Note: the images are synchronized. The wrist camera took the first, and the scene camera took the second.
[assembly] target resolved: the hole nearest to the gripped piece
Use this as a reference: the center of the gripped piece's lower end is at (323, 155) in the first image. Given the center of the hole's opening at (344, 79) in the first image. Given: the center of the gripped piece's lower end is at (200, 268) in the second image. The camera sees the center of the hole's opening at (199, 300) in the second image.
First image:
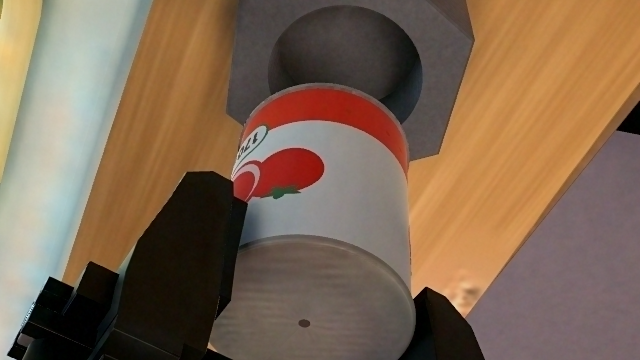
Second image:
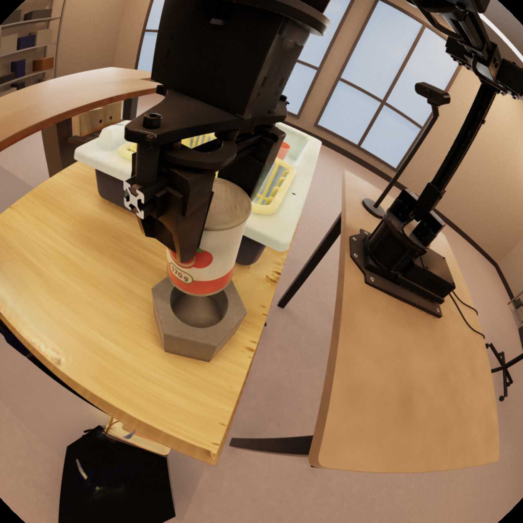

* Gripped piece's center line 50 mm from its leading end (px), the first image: (308, 292)
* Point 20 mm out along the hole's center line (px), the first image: (340, 111)
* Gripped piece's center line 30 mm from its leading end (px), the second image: (203, 237)
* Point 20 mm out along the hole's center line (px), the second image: (202, 287)
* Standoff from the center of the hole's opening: 37.0 mm
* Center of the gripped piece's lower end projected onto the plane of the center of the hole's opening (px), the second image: (194, 296)
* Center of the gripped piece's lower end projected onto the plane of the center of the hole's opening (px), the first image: (332, 91)
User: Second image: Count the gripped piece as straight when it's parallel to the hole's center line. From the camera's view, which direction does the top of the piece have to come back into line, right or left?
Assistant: Right
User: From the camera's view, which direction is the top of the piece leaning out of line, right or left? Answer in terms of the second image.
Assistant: Left
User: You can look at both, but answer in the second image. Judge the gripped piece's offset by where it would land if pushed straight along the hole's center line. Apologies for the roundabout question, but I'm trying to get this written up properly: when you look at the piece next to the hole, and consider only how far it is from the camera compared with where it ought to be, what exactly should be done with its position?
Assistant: Move it closer to the camera
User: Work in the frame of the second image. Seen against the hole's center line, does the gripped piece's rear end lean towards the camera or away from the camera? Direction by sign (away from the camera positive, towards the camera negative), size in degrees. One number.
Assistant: -1
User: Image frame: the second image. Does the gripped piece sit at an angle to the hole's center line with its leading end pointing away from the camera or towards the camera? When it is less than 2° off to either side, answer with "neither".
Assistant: neither
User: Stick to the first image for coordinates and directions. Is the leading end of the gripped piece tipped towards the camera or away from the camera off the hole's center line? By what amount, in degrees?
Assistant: Towards, 4°
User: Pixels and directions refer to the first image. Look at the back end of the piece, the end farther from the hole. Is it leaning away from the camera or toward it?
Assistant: Away
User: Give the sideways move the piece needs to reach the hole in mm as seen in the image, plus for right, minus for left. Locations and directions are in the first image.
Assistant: +3.2 mm
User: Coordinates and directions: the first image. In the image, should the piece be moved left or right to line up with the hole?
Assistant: Right
